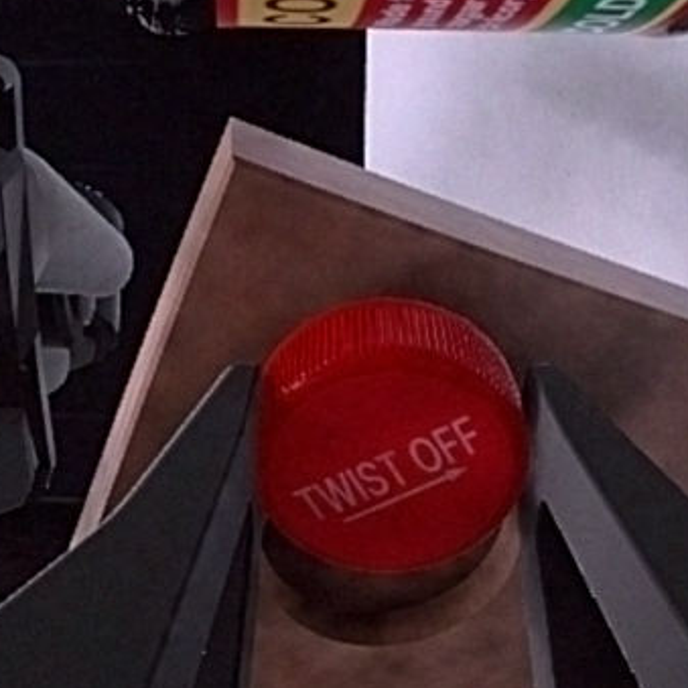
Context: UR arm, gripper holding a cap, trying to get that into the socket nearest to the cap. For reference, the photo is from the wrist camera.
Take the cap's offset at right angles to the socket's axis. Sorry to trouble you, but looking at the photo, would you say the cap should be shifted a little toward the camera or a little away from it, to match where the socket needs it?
away

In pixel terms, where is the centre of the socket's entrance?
(393, 550)

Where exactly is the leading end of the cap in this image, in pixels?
(386, 413)

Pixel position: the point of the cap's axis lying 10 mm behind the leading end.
(389, 462)

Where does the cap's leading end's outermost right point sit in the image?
(513, 382)

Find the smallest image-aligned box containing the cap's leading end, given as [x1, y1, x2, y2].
[255, 296, 515, 514]

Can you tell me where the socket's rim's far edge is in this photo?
(424, 639)

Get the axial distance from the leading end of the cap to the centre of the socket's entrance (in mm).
4.7

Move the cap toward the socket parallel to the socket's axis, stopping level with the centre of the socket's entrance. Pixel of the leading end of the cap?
(379, 395)
